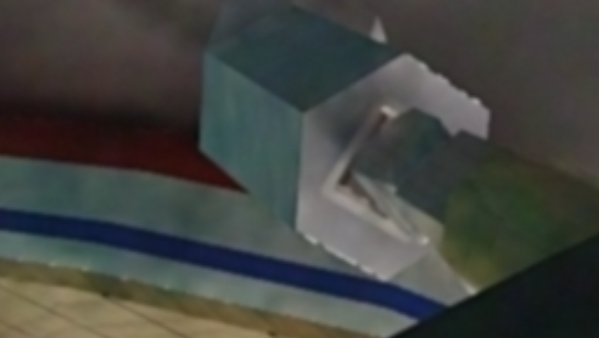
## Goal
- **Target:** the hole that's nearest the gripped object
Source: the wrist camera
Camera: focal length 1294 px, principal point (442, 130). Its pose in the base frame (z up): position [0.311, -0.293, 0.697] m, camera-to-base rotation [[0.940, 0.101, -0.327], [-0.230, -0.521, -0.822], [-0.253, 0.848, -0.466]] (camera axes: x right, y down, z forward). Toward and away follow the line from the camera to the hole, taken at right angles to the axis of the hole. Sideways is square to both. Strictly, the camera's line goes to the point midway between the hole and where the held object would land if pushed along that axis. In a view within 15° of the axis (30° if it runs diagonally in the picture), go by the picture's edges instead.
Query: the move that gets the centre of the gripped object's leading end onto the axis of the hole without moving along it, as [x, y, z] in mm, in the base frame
[1.2, -2.2, 0.5]
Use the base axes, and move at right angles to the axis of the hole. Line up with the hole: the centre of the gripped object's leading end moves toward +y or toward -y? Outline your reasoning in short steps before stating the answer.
Move toward the bottom of the picture ≈ 0.6 mm, along [-0.39, -0.29, 0.87]
Move away from the viewer ≈ 2.5 mm, along [0.58, -0.82, -0.01]
y: 0.6 × -0.29 + 2.5 × -0.82 = -2.2 mm
=> -y
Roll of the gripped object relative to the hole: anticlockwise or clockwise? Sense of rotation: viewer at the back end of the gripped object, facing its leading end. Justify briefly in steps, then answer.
Across its leading end, its midline runs from (364, 186) to (418, 135)
Matched to the hole, that would run from (372, 193) to (411, 128)
So it's rolled about 18° clockwise
=> clockwise
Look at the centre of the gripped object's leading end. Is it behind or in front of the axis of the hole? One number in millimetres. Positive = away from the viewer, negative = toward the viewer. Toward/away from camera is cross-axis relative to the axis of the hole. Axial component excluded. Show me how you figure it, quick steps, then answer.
Leading end at (391, 160), hole at (395, 169)
Gap along the axis ≈ 2.9 mm
Pushed straight in, it lands at (381, 154)
Its miss has a component of 19.1 px toward the viewer
Scale that way ≈ 7.68 px/mm
Offset = 19.1 / 7.68 = 2.5 mm
=> -2.5
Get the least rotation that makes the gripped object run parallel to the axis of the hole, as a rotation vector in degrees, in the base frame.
[0, -1, 1]
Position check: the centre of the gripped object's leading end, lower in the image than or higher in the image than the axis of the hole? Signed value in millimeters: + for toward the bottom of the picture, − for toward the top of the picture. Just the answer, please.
-0.6
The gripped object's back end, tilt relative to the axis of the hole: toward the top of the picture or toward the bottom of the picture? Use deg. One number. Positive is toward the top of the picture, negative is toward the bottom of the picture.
1
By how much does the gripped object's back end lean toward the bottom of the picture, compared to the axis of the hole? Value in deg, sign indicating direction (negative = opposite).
-1
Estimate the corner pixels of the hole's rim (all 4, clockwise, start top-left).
(383, 104), (455, 150), (406, 231), (332, 188)
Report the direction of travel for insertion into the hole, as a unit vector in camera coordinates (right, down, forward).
[-0.44, -0.23, 0.87]
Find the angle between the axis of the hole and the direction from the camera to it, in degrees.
28
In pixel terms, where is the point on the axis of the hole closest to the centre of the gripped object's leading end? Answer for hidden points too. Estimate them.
(405, 175)
